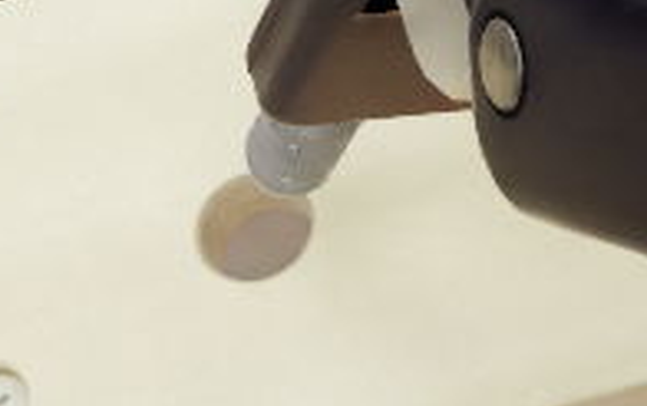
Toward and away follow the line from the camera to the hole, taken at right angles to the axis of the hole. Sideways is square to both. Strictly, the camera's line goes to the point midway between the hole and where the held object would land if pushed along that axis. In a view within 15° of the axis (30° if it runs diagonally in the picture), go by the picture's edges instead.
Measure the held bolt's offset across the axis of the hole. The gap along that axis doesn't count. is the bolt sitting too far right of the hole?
yes
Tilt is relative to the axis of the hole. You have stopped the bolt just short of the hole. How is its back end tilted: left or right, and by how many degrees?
Right, 22°
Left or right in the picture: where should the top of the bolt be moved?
Left
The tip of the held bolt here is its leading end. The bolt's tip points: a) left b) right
a
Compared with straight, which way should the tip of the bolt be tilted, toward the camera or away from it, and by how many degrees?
Toward the camera, 18°
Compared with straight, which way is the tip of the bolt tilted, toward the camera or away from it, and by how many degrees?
Away from the camera, 18°
